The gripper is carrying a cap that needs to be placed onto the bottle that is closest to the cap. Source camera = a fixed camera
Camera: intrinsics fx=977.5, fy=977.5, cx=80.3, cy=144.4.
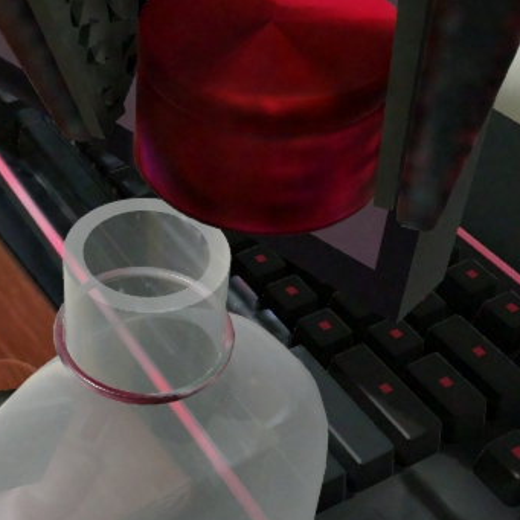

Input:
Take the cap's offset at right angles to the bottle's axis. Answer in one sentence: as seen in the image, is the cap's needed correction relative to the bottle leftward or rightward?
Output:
Its needed correction is leftward.

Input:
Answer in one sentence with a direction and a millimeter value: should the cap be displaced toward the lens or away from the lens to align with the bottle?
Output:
It should be displaced 12.0 mm away from the lens.
